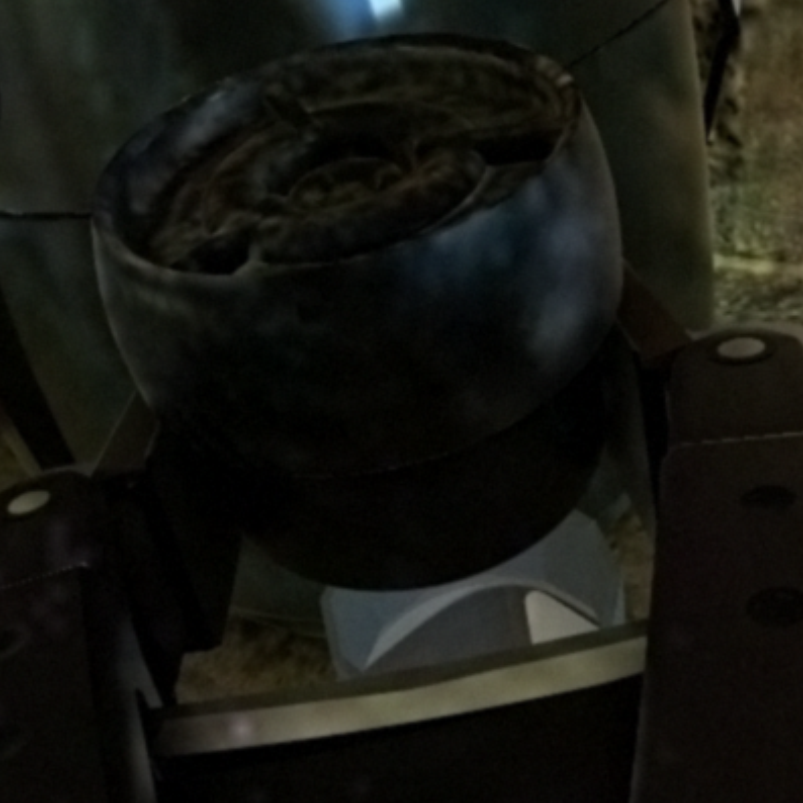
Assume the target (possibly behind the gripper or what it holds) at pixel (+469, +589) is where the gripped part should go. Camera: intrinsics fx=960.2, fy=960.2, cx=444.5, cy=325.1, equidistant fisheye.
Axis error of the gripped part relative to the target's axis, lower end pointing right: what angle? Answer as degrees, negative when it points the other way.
+0.9
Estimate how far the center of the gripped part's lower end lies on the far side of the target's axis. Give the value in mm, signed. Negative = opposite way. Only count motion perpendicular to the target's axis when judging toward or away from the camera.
+4.8
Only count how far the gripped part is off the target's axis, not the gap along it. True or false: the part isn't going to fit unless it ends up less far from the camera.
True
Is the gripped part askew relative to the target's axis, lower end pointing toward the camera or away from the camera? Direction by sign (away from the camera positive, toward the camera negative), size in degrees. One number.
+3.2
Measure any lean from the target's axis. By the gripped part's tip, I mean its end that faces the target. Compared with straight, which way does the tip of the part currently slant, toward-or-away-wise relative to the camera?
Away from the camera
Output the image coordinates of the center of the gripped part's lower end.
(413, 441)
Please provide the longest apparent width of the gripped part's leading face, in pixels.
383
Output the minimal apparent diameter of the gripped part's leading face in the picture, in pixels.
266
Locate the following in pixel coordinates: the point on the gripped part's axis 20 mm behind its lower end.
(379, 311)
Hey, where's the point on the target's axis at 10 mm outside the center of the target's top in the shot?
(458, 539)
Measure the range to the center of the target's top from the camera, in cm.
13.0 cm
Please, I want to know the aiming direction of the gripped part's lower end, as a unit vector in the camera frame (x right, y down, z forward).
[0.16, 0.78, 0.61]
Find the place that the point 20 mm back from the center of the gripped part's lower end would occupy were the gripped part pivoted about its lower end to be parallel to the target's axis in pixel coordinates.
(380, 304)
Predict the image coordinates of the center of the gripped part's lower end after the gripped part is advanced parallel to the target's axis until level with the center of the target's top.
(444, 568)
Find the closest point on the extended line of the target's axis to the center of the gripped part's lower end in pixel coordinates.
(441, 461)
